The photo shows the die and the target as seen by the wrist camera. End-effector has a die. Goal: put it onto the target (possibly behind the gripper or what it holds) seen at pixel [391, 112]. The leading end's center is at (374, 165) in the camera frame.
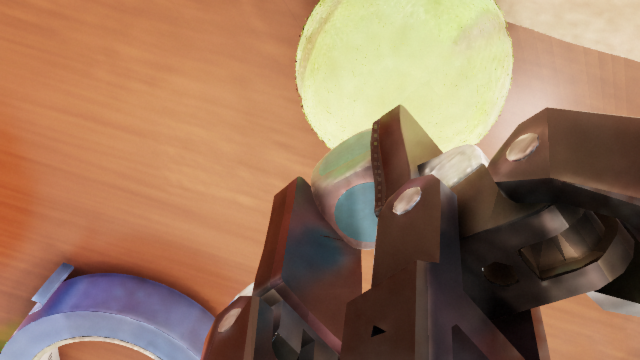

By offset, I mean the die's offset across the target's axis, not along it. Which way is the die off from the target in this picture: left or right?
left
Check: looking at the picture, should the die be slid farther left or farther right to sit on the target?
Farther right
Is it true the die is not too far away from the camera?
Yes
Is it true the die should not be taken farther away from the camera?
No
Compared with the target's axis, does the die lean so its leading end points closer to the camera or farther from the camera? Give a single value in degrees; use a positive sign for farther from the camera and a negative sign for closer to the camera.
5
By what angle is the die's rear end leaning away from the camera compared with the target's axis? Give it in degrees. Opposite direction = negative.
-5
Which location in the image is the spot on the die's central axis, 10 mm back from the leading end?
(372, 185)
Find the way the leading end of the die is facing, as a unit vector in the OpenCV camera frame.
[0.10, -0.45, 0.89]
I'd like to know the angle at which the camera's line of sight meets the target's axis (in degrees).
26
